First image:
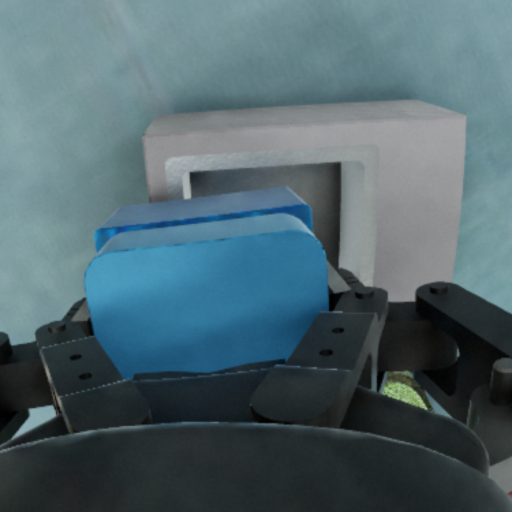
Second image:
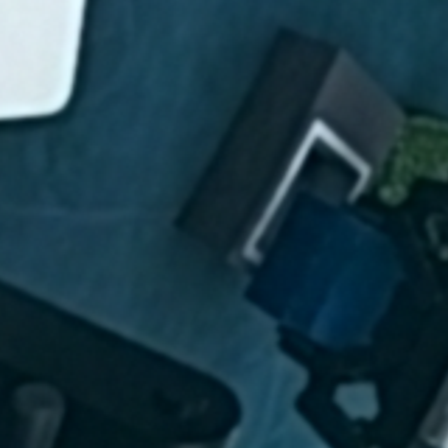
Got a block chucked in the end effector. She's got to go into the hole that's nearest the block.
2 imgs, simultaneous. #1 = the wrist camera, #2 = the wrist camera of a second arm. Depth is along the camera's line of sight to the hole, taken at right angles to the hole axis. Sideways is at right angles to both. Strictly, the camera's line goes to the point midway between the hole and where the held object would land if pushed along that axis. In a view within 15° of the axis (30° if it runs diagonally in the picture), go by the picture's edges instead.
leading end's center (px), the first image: (213, 278)
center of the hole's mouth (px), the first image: (277, 251)
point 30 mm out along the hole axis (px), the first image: (287, 289)
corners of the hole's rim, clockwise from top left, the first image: (181, 172), (364, 159), (356, 318), (195, 330)
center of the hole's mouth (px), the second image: (310, 210)
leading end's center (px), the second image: (300, 259)
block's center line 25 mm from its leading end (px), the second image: (327, 274)
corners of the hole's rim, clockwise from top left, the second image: (316, 132), (363, 174), (302, 281), (252, 247)
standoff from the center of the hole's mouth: 7.8 mm
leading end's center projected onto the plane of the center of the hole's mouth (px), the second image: (291, 253)
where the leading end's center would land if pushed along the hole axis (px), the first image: (213, 269)
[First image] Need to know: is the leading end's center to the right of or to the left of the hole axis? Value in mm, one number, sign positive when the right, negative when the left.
-25.2
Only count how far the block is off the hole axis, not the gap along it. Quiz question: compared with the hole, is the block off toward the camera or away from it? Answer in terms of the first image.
Away from it
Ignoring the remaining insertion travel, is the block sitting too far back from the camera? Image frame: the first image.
Yes.
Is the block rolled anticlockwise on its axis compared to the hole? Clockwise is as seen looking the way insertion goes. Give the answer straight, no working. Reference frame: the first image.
yes
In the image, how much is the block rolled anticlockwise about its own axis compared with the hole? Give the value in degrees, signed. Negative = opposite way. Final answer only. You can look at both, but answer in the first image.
3
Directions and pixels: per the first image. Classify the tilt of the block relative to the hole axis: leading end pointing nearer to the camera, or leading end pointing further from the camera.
further
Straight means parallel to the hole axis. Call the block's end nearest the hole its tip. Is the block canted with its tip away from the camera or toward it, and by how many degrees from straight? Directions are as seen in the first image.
Tip away from the camera, 8°
